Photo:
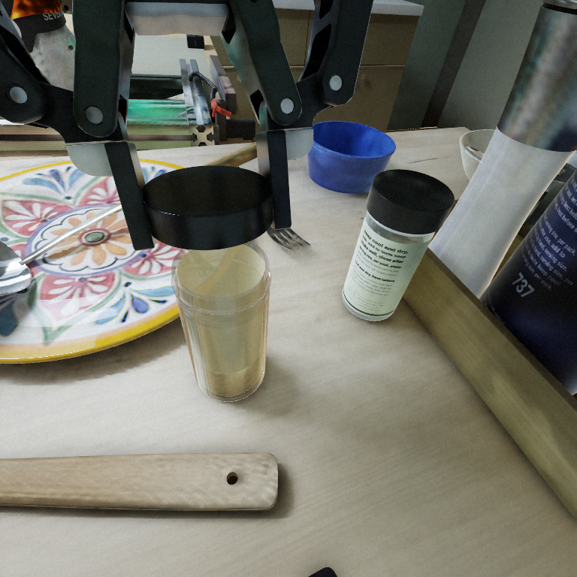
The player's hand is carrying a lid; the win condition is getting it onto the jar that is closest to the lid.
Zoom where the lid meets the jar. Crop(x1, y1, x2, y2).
crop(100, 140, 320, 360)
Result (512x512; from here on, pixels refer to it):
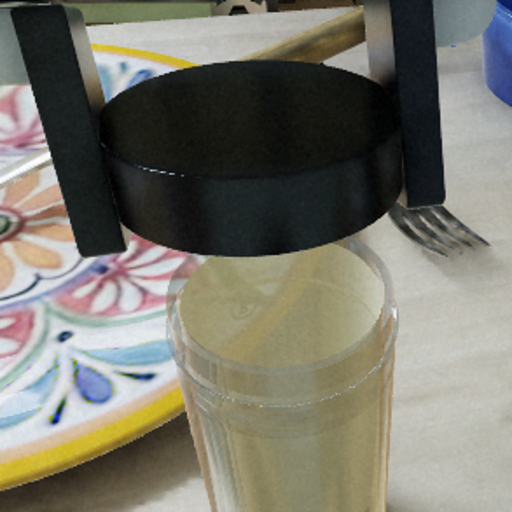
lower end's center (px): [260, 181]
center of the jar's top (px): [282, 290]
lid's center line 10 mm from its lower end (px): [253, 127]
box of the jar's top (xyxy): [165, 221, 394, 374]
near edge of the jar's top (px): [291, 375]
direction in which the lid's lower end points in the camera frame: [-0.03, 0.77, 0.63]
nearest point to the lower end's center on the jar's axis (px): [272, 181]
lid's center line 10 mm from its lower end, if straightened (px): [255, 131]
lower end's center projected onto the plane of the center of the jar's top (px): [271, 290]
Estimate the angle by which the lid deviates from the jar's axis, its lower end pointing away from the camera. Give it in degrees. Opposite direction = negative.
-8
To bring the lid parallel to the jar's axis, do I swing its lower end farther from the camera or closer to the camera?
farther
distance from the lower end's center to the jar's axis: 2.1 mm
